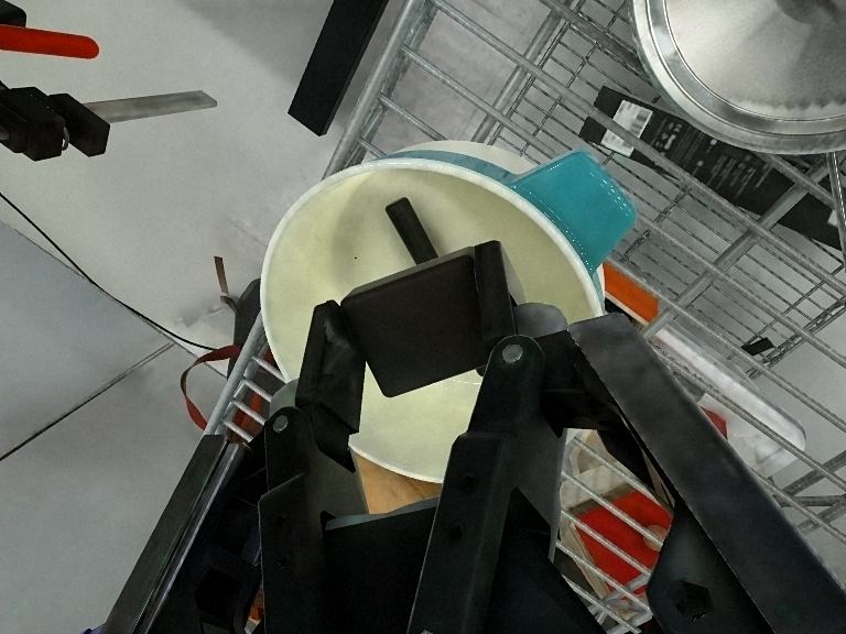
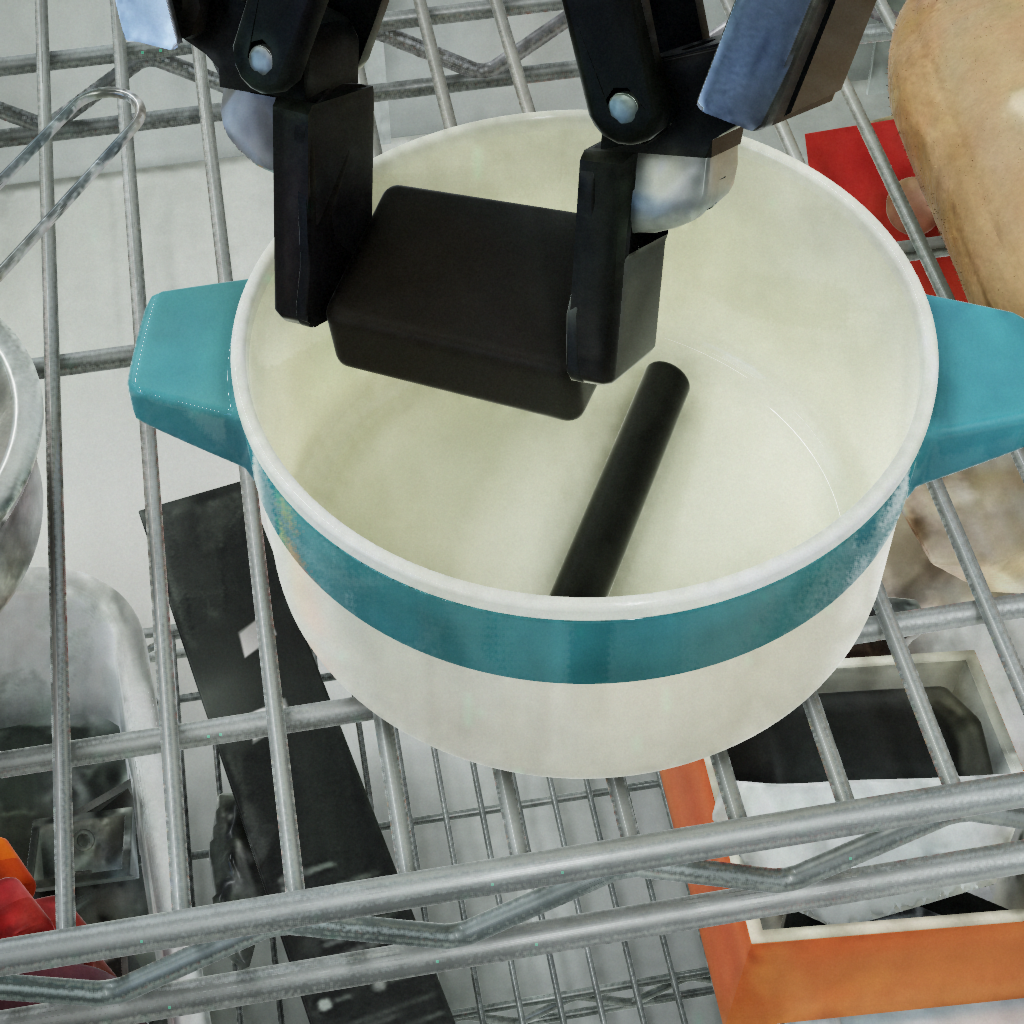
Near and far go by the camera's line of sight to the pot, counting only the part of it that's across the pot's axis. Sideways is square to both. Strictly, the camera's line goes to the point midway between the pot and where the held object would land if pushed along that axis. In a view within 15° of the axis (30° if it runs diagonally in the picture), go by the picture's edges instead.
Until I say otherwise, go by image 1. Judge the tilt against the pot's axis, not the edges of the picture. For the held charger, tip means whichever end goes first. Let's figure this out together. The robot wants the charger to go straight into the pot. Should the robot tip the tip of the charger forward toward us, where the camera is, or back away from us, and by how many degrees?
Forward toward us, 5.3 degrees.

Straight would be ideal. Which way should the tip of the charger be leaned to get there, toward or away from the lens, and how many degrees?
Toward the lens, 5.3°

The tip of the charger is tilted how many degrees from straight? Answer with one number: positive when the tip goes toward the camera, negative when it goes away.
-5.3°

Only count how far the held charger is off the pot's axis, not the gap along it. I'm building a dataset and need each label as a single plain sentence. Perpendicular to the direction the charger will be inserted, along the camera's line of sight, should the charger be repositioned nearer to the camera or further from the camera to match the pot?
It should be repositioned further from the camera.

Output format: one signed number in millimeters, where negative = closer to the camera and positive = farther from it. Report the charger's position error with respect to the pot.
-18

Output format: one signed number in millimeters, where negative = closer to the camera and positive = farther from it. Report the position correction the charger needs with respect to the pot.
18
